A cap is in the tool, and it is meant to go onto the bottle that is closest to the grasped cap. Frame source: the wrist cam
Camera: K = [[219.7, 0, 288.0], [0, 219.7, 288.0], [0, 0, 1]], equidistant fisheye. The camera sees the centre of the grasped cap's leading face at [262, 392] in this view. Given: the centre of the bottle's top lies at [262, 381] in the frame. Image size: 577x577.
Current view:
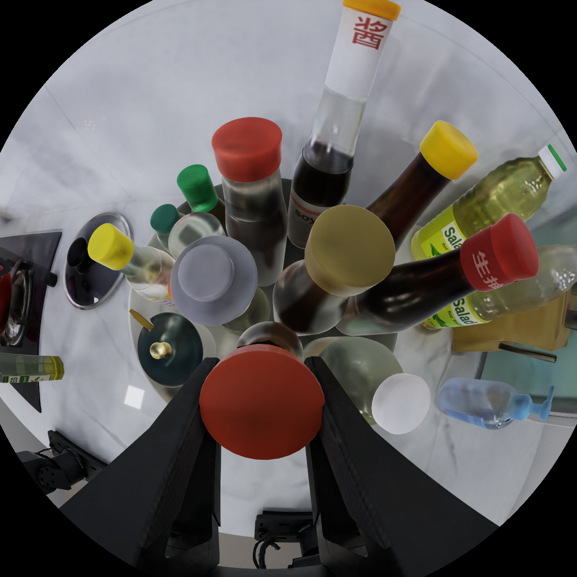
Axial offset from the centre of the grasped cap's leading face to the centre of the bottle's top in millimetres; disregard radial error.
Can't tell exactly when looking along the axis: roughly 0 to 8 mm. A side view would help.

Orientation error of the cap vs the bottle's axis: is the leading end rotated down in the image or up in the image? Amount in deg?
up, 7°

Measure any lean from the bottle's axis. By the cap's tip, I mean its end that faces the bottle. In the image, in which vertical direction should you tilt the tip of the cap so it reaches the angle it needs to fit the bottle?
Down
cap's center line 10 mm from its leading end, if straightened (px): [260, 402]
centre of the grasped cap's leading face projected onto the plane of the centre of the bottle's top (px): [262, 391]
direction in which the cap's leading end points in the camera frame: [-0.13, 0.11, 0.99]
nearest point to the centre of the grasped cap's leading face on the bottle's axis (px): [262, 382]

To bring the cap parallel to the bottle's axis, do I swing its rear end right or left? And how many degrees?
left, 4°

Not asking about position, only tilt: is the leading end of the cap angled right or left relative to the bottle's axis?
left

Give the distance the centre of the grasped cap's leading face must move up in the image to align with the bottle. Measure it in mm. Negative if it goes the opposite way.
3
